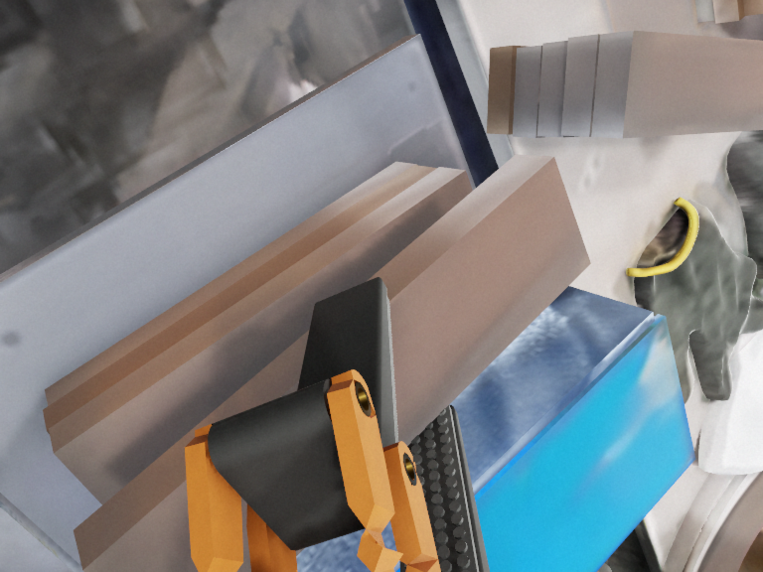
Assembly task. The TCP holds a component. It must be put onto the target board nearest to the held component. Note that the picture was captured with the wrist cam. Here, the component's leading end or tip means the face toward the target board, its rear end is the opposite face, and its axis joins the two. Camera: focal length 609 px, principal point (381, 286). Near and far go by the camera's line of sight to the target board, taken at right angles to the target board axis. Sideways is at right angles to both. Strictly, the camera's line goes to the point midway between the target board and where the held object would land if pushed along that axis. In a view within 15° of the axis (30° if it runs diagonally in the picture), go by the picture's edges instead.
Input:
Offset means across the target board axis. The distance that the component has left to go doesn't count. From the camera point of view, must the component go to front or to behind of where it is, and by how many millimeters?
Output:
To behind, 2.7 mm
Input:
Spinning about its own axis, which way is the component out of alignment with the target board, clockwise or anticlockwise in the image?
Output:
It's out anticlockwise.
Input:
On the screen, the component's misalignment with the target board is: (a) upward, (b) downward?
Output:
(a) upward
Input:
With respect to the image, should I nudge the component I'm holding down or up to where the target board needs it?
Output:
down
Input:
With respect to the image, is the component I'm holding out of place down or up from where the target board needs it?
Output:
up
